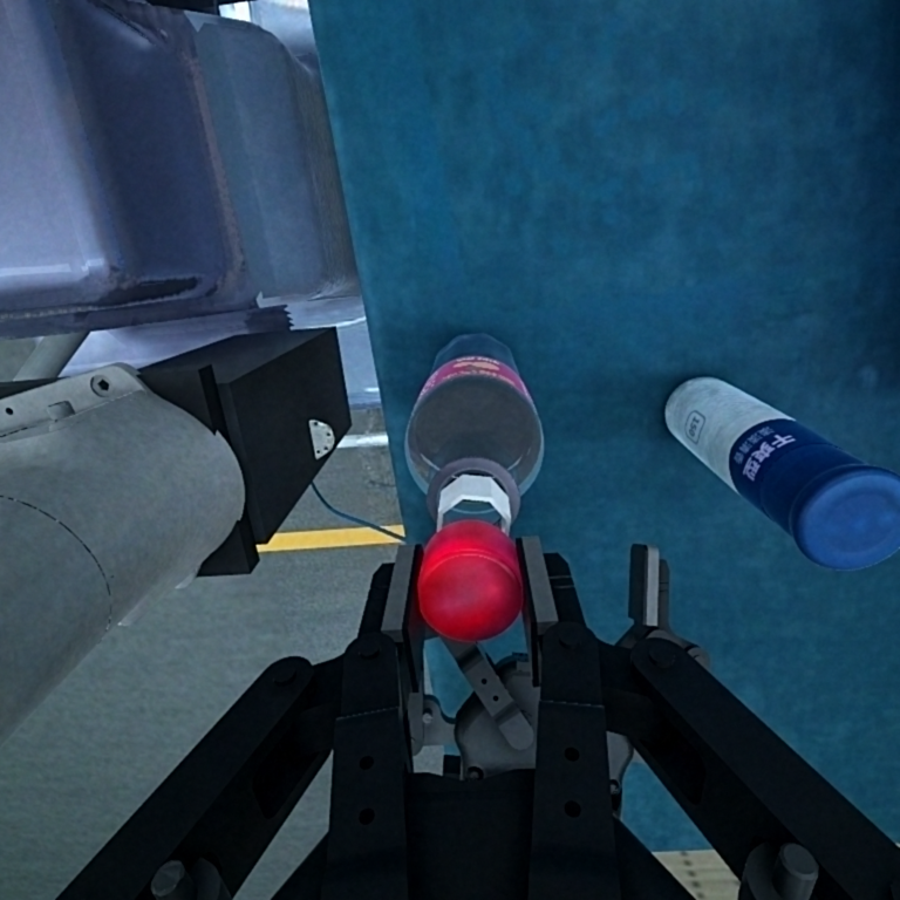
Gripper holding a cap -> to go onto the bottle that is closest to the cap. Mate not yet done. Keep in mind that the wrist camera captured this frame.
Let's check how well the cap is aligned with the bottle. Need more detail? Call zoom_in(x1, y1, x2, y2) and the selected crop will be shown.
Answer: zoom_in(370, 450, 570, 650)
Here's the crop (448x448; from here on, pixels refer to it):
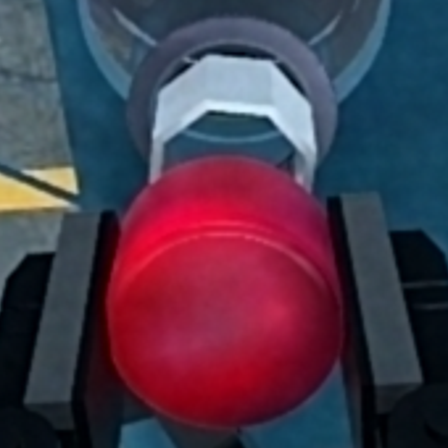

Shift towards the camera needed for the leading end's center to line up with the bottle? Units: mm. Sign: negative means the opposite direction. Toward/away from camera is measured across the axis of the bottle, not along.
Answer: 8.9

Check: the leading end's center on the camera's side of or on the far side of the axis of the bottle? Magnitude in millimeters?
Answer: 8.9 mm to the far side

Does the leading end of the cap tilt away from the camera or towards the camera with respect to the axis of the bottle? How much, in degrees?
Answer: 5° away

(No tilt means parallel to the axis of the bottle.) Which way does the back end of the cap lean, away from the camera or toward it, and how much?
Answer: Toward the camera, 5 degrees.

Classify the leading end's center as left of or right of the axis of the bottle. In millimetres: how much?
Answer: 0.5 mm left

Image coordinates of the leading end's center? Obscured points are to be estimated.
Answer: (226, 257)

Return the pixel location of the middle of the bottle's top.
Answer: (231, 176)

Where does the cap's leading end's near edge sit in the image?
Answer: (227, 157)

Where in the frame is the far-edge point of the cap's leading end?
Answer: (225, 353)

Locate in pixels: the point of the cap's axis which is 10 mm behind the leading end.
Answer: (225, 293)

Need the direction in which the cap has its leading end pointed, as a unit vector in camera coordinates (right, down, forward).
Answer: [0.05, -0.26, 0.96]

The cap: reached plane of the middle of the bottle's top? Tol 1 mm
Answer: No

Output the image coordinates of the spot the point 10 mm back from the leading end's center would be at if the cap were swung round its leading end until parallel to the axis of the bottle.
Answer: (225, 299)

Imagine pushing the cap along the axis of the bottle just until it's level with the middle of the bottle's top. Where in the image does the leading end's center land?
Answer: (226, 231)
